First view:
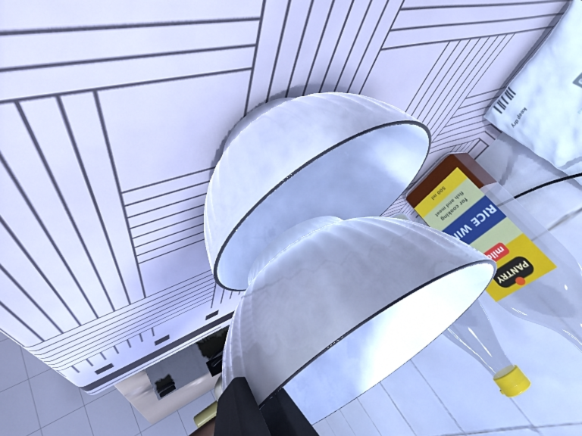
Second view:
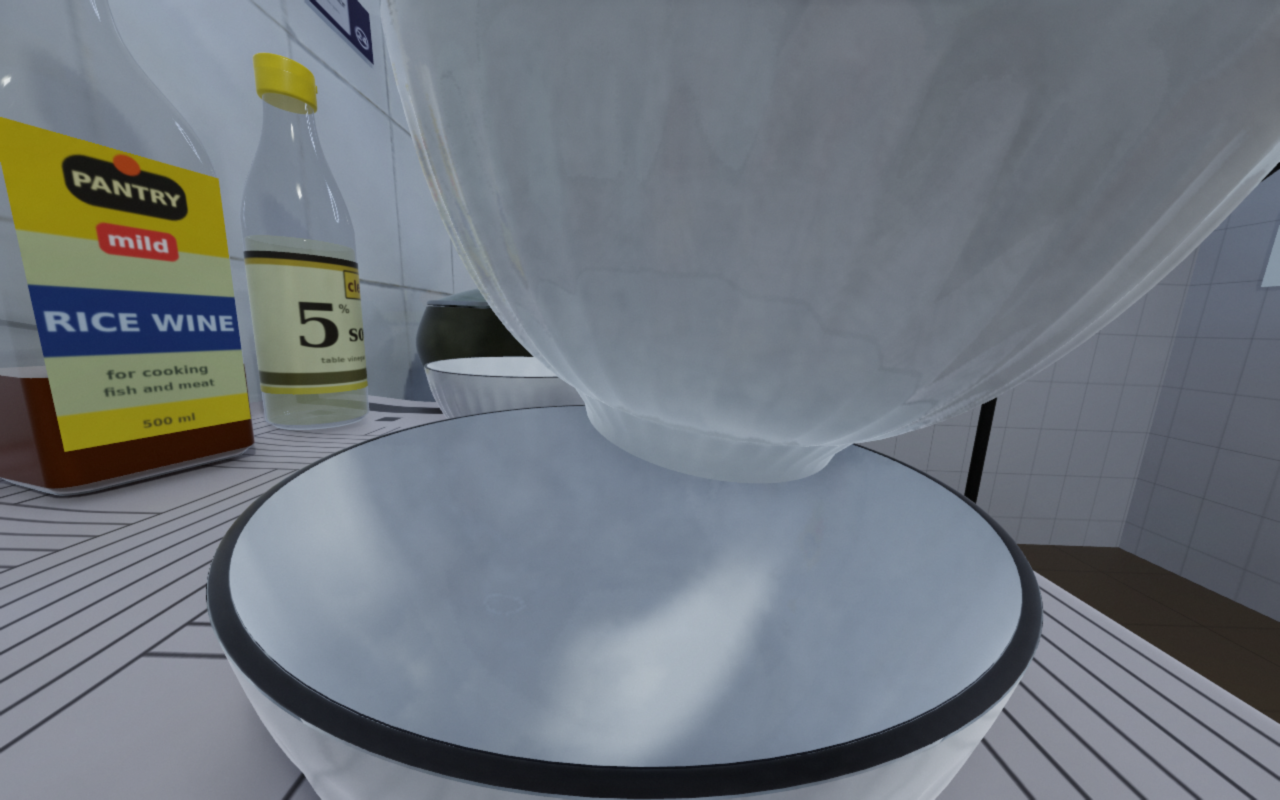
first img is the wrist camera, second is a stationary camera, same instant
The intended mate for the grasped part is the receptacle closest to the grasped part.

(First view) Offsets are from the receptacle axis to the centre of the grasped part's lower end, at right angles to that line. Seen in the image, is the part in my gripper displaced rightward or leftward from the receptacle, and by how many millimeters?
Leftward, 21.1 mm
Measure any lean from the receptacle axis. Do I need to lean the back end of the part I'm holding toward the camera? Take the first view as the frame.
No.
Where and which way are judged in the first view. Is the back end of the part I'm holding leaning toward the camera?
Yes.
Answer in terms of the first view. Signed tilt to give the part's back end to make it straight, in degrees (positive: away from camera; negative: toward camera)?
+12°
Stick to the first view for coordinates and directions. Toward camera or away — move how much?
3.5 mm toward the camera.
